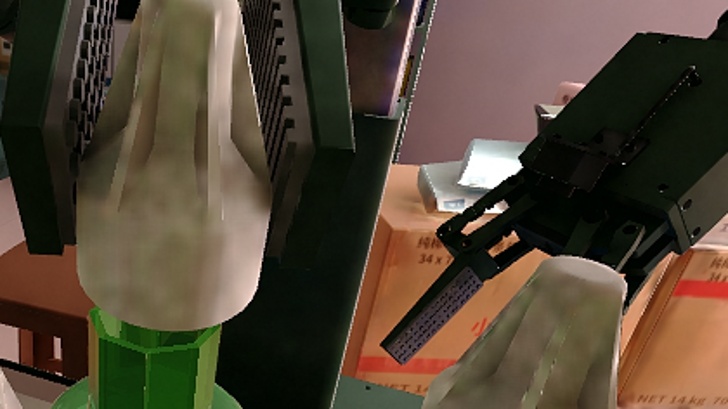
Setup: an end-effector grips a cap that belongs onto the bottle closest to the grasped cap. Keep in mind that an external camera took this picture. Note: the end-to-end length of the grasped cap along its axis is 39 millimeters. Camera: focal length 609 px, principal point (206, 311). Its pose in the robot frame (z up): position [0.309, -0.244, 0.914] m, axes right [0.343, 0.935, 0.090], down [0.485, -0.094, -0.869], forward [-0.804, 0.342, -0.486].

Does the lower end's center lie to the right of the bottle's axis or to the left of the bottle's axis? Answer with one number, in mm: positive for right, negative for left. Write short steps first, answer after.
Lower end at (168, 269), bottle at (154, 317)
Gap along the axis ≈ 10.3 mm
Pushed straight on, it lands at (165, 328)
Its miss has a component of 10.8 px right
Scale that way ≈ 6.22 px/mm
Offset = 10.8 / 6.22 = 1.7 mm
Final answer: 1.7
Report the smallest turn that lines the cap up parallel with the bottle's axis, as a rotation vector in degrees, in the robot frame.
[-4, -13, 0]
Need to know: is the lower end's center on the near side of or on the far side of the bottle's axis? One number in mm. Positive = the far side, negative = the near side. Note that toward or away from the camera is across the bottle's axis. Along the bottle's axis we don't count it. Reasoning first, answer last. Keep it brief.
Lower end at (168, 269), bottle at (154, 317)
Gap along the axis ≈ 10.3 mm
Pushed straight on, it lands at (165, 328)
Its miss has a component of 9.4 px to the near side
Scale that way ≈ 3.15 px/mm
Offset = 9.4 / 3.15 = 3.0 mm
Final answer: -3.0
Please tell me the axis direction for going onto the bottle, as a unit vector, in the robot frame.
[0.00, 0.00, -1.00]
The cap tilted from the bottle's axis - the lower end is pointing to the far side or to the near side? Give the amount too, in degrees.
14° to the far side
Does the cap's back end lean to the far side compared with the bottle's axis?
No
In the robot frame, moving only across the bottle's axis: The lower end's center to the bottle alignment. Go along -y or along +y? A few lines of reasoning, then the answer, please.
Move right ≈ -1.7 mm, along [0.31, 0.95, 0.00]
Move to the far side ≈ 3.0 mm, along [-0.95, 0.31, 0.00]
y: -1.7 × 0.95 + 3.0 × 0.31 = -0.7 mm
Final answer: -y
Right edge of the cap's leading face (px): (257, 276)
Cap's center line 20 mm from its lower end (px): (179, 148)
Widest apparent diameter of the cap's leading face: 180 px
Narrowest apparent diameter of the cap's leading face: 113 px
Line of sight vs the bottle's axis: 60°
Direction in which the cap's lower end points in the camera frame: [-0.11, 0.73, 0.68]
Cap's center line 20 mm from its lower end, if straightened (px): (177, 135)
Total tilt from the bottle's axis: 14°
